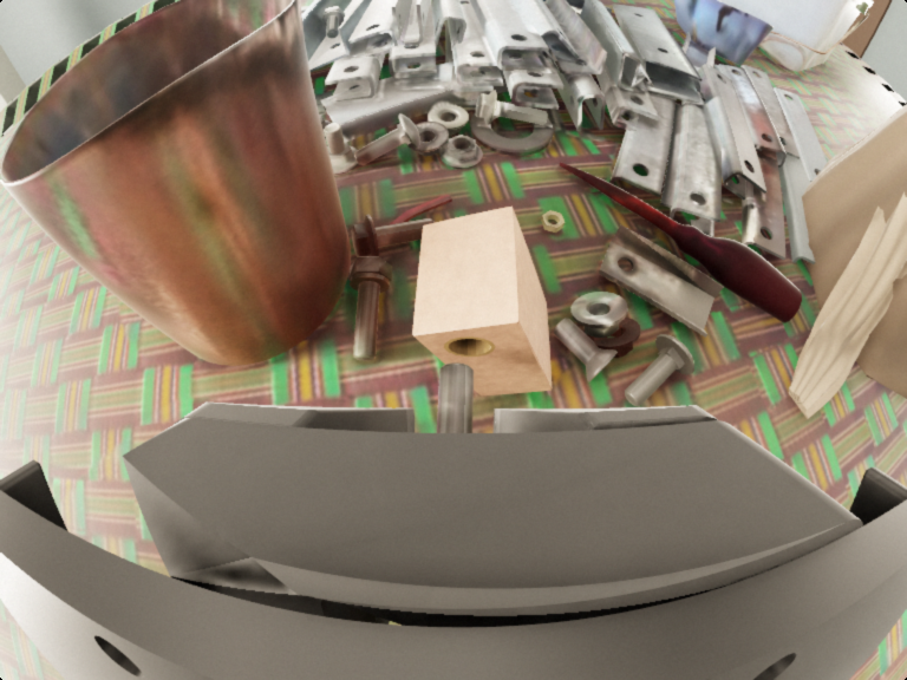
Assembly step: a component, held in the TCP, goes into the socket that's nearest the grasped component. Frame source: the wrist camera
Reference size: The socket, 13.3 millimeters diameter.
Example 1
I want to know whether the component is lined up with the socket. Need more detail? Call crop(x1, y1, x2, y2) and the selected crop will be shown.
crop(390, 300, 530, 440)
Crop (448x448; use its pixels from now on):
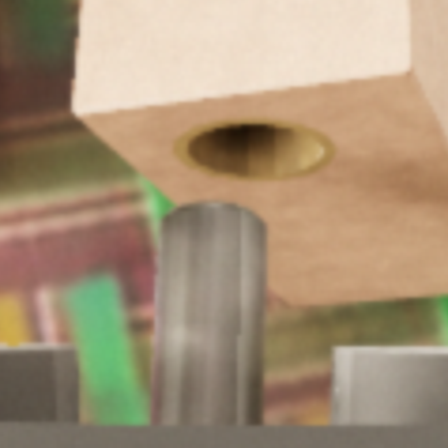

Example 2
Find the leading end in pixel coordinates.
(213, 213)

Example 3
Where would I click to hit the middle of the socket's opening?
(254, 151)

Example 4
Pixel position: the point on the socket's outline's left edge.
(186, 149)

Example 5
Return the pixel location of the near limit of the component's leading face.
(213, 196)

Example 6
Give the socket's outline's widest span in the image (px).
136 px

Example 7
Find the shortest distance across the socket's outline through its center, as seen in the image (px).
52 px

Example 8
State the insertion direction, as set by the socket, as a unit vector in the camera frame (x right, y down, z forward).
[0.04, -0.91, 0.40]

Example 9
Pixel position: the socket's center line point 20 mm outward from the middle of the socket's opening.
(249, 353)

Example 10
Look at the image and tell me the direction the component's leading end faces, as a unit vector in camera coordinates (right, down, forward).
[0.03, -0.93, 0.37]

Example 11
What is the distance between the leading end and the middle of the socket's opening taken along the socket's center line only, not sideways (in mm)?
6.6 mm

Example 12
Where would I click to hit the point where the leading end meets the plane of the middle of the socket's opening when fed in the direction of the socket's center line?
(215, 149)

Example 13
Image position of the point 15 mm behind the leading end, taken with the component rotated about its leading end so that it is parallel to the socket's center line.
(207, 368)

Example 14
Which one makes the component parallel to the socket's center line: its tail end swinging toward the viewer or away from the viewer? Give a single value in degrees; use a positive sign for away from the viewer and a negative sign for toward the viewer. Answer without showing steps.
-2

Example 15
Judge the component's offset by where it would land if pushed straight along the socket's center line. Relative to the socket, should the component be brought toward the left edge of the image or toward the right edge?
It should be brought toward the right edge.

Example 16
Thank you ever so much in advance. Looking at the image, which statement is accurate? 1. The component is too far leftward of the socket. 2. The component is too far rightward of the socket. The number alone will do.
1
